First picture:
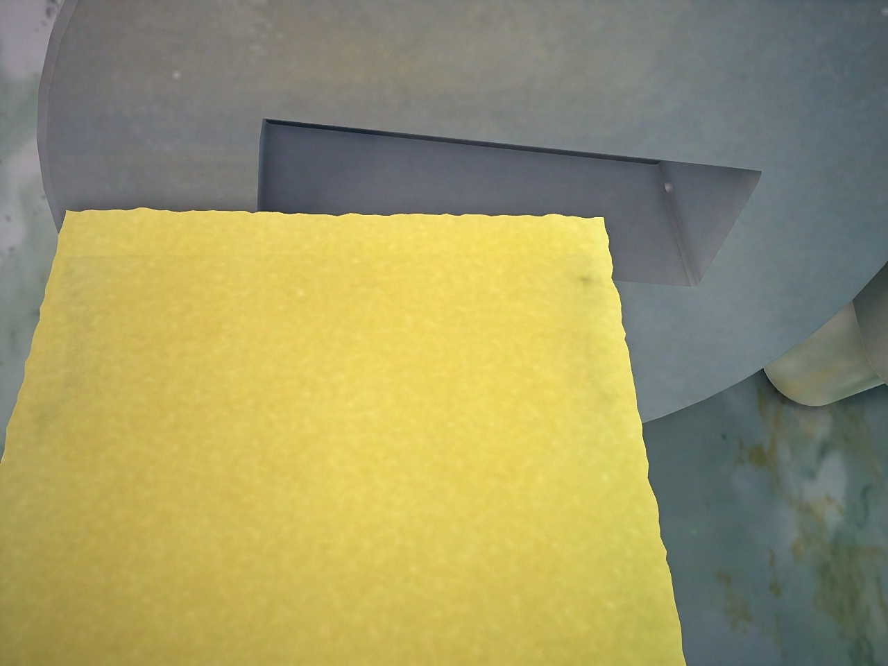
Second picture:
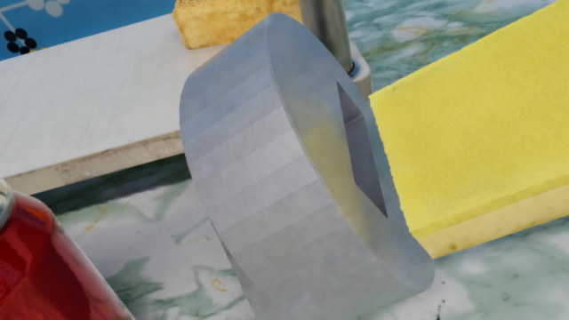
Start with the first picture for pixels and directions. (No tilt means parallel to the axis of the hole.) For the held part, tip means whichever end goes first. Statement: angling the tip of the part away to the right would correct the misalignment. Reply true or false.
false
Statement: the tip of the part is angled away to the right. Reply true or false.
true
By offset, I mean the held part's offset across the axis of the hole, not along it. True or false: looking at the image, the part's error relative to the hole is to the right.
False
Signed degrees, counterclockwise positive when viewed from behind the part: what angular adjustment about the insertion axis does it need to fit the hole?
-7
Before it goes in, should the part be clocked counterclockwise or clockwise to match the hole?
clockwise
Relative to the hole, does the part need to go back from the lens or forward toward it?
Back from the lens, 3 mm.
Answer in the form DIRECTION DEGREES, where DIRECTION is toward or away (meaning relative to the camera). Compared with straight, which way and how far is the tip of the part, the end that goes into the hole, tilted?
toward 5
